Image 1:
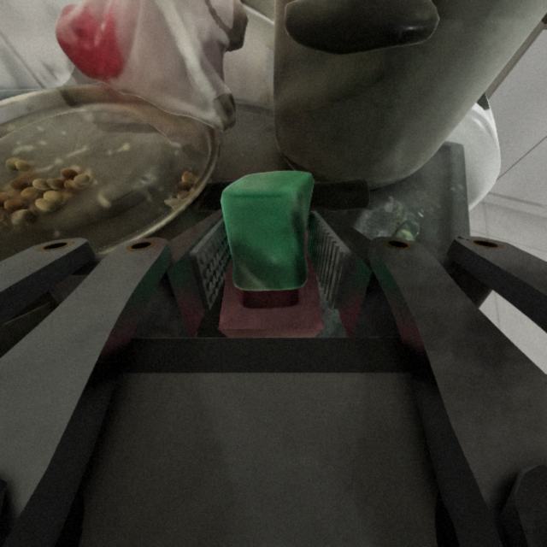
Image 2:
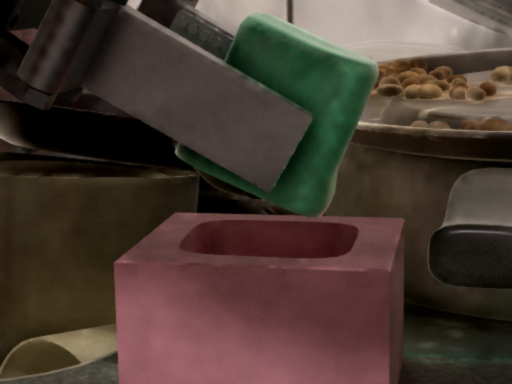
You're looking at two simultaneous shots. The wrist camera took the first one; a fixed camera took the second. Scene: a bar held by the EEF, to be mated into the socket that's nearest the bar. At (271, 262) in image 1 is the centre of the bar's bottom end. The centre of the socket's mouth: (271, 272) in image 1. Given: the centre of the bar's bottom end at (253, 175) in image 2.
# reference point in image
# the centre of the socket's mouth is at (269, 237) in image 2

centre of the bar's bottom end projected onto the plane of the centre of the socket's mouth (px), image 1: (271, 277)
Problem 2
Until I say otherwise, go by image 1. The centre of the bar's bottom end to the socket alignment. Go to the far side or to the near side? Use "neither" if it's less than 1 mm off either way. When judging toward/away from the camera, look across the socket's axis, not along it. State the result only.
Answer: far side
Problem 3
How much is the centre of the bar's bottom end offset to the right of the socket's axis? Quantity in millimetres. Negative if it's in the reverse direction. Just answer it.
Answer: +0.4
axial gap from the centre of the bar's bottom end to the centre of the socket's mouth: 18.6 mm
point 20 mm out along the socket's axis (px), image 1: (270, 255)
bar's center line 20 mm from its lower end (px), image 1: (271, 230)
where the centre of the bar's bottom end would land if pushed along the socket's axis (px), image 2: (255, 237)
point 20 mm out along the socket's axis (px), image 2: (268, 170)
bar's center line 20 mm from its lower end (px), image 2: (279, 112)
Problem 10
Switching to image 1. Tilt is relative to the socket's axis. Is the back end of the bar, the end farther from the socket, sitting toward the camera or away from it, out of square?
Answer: Away from it
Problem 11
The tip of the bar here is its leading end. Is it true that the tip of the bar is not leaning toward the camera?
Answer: No
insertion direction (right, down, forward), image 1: [0.00, 0.48, 0.88]
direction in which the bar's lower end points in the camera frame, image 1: [0.00, 0.79, 0.62]
